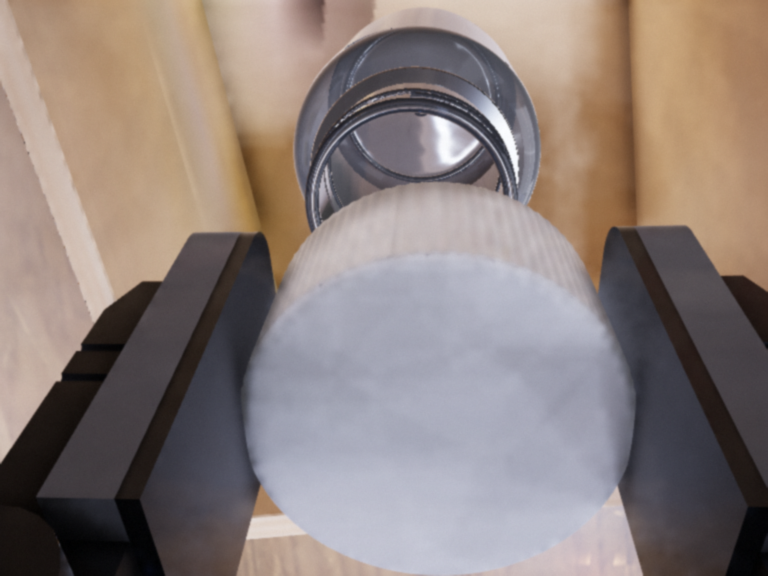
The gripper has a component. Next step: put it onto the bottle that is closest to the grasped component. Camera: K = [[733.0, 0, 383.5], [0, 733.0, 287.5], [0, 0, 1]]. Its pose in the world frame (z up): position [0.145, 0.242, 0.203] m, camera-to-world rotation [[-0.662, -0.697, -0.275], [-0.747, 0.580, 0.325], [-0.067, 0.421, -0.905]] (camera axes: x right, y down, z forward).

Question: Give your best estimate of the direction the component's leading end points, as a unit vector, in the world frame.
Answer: [0.03, -0.01, -1.00]
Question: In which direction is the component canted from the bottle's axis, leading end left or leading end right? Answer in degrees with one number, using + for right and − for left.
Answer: -1
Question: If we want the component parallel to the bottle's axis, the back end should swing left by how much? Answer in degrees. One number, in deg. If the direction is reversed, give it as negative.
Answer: 1
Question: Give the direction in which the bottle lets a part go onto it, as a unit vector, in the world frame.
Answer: [0.00, 0.00, -1.00]
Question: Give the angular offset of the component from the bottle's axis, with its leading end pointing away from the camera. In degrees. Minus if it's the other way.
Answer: -2
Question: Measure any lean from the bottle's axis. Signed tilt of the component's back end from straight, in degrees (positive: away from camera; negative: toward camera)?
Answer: +2°
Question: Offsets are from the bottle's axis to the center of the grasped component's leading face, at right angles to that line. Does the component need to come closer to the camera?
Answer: Yes.
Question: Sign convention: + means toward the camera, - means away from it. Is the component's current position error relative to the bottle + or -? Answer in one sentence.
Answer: The error is -.
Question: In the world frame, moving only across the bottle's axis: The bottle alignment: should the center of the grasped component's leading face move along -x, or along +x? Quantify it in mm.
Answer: 5.8 mm +x
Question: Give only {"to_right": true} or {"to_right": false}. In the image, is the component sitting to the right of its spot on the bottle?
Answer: {"to_right": true}
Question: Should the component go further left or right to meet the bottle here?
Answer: left
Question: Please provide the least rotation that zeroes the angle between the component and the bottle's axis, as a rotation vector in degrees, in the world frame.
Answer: [1, 2, 0]
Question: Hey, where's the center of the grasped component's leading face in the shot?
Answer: (434,335)
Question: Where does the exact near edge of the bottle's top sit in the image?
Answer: (415,97)
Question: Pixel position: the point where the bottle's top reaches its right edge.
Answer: (518,213)
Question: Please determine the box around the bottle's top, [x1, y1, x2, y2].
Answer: [302, 98, 518, 304]
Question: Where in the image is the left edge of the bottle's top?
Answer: (302,202)
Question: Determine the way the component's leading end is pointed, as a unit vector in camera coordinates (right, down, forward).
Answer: [0.06, -0.45, 0.89]
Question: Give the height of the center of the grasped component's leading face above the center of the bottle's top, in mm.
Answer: 32.4
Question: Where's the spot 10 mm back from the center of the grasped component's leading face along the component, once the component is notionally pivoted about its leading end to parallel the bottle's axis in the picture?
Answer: (433,382)
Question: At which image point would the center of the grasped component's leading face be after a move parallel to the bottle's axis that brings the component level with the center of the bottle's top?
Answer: (435,234)
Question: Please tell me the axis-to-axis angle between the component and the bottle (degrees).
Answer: 2
